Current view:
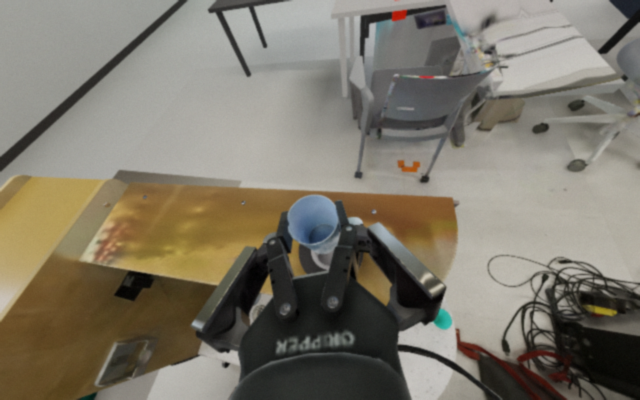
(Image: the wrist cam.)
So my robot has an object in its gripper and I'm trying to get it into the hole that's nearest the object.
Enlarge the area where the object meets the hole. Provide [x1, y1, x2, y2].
[270, 190, 370, 290]
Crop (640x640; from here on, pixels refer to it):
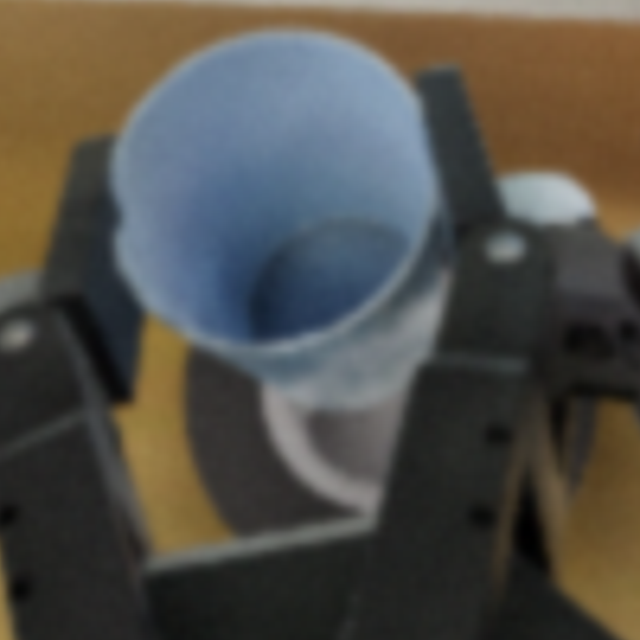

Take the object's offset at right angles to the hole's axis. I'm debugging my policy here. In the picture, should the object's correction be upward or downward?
Downward

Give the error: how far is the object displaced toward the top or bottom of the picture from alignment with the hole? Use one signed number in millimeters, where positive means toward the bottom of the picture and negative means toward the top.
-6.8 mm
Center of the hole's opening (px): (384, 378)
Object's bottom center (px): (343, 310)
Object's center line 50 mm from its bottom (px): (290, 217)
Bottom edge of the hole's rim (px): (387, 485)
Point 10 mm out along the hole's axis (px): (378, 367)
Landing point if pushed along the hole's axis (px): (363, 346)
